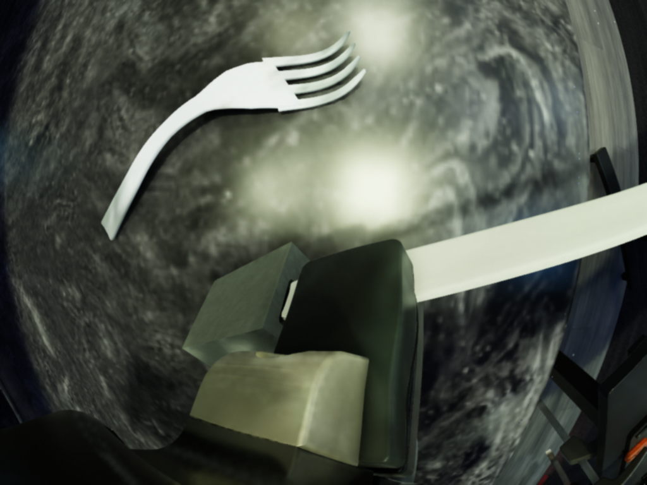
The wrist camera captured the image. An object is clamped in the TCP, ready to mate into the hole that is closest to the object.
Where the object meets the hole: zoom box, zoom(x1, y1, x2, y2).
zoom(190, 100, 510, 420)
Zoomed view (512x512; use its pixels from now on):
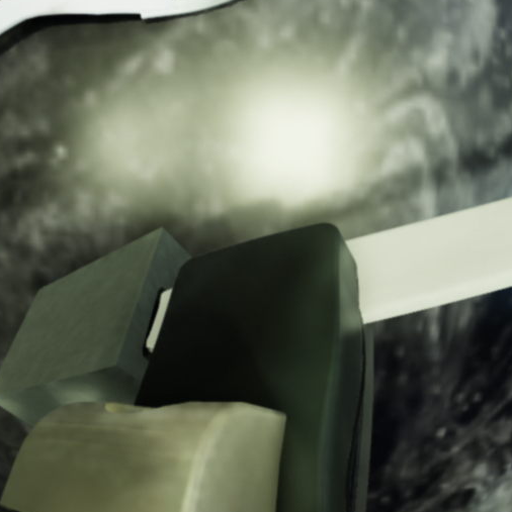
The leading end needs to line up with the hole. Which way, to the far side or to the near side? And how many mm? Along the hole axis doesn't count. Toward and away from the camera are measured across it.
far side, 6 mm
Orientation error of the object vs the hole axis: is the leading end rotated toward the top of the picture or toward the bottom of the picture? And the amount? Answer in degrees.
up, 7 degrees
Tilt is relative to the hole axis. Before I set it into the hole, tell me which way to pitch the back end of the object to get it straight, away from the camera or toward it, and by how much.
Toward the camera by 3°
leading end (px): (160, 323)
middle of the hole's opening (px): (160, 325)
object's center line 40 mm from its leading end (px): (457, 259)
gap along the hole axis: 5 mm
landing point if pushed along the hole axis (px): (134, 332)
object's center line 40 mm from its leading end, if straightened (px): (443, 216)
